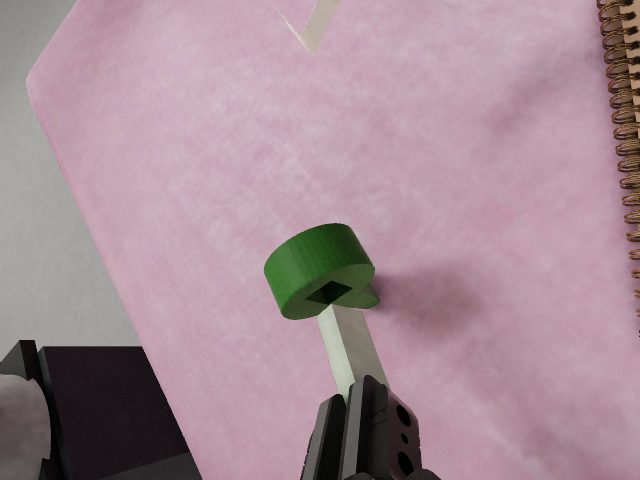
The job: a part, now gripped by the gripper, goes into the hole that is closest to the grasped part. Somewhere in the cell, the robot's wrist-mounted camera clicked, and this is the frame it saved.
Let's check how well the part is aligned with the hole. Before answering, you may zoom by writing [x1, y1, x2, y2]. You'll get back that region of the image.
[240, 240, 390, 390]
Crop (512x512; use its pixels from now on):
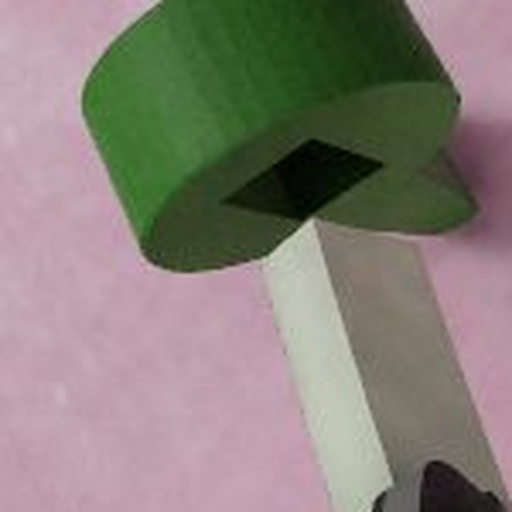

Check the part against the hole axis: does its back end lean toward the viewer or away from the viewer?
toward

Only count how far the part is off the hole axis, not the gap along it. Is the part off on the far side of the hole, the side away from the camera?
No

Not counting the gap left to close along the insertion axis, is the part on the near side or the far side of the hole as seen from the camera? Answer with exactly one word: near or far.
near

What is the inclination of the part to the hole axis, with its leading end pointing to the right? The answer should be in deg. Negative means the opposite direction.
+6.3

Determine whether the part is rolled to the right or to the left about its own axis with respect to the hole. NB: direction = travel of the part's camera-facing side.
left

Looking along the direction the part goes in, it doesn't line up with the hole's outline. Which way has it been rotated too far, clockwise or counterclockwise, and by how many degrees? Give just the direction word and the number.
counterclockwise 14.5
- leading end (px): [341, 253]
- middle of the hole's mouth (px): [306, 182]
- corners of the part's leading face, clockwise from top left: [259, 263], [311, 217], [418, 243], [367, 284]
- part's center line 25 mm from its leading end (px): [410, 442]
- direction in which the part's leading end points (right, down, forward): [-0.28, -0.72, 0.63]
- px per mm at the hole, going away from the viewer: 2.5

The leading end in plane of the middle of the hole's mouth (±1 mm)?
no
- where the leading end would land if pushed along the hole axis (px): [296, 166]
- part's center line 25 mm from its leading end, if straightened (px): [437, 442]
